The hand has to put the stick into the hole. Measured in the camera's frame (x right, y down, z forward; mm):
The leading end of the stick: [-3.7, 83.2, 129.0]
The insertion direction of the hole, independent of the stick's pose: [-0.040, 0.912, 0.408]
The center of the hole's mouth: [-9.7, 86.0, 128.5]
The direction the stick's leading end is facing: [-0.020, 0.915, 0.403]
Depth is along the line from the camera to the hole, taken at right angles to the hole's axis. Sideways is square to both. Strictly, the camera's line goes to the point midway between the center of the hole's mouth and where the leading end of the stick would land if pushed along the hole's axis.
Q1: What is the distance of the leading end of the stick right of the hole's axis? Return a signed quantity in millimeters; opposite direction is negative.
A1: 5.9
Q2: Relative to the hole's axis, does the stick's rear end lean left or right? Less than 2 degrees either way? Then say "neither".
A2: neither
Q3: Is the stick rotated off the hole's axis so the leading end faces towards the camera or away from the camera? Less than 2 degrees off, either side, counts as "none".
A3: none
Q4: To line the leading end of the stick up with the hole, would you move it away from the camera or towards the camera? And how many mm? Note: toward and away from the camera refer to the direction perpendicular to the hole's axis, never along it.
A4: Towards, 1.5 mm
